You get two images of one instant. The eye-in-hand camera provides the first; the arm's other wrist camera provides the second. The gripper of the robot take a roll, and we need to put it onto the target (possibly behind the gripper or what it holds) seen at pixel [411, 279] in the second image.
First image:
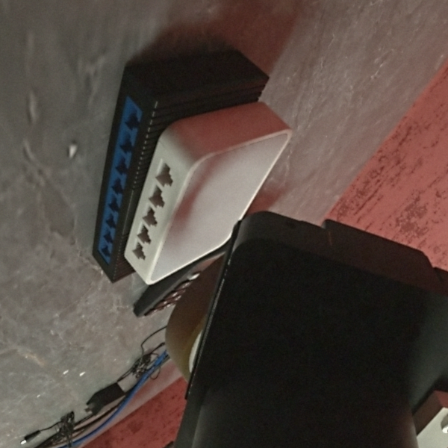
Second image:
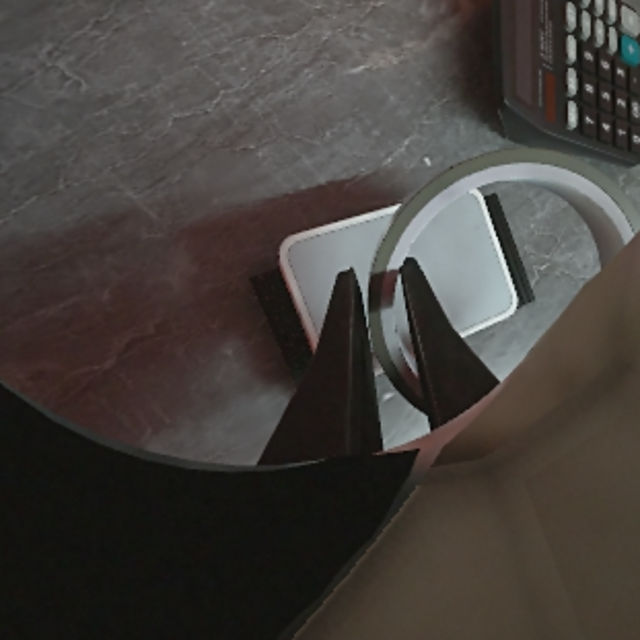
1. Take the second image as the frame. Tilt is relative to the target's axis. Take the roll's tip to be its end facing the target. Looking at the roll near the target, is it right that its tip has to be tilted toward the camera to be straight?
Yes
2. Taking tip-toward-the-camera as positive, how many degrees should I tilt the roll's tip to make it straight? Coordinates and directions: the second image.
15.8 degrees
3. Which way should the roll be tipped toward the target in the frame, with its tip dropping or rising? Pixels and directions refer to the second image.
dropping
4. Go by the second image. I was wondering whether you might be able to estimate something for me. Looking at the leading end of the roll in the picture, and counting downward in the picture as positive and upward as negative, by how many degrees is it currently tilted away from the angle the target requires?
-15.3°
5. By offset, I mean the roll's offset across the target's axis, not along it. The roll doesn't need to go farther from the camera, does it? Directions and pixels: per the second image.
No, it doesn't.
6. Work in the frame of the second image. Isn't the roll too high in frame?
No
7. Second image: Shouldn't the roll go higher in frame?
Yes
